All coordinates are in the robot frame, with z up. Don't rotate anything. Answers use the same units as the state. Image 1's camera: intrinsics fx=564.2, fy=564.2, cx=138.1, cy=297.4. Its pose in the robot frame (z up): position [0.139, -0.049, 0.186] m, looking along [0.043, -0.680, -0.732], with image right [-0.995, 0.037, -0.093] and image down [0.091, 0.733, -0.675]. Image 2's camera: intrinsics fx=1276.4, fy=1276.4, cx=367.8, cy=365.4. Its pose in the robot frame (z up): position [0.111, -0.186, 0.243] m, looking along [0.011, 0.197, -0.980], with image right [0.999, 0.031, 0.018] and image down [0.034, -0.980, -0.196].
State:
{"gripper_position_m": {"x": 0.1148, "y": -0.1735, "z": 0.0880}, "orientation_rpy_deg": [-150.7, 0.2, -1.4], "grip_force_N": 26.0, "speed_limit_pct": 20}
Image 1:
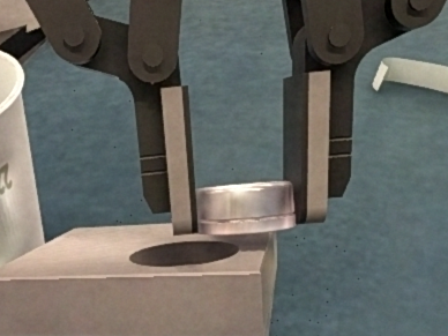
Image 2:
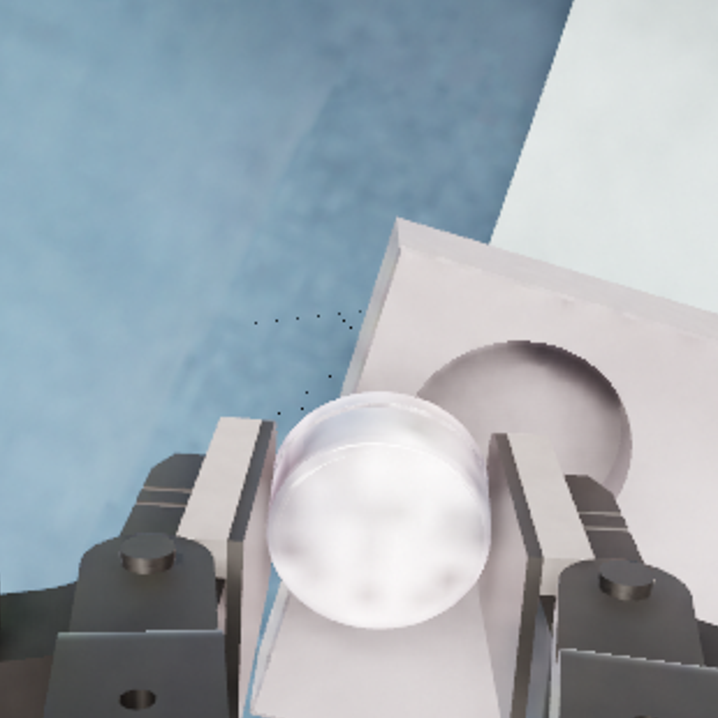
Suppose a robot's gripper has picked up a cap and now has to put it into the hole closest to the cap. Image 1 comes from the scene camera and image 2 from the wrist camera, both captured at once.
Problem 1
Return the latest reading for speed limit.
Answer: 20%
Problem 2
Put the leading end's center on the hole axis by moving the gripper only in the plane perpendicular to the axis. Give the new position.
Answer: {"x": 0.1323, "y": -0.1701, "z": 0.0900}
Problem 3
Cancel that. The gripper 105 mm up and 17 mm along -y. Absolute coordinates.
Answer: {"x": 0.1148, "y": -0.1905, "z": 0.1930}
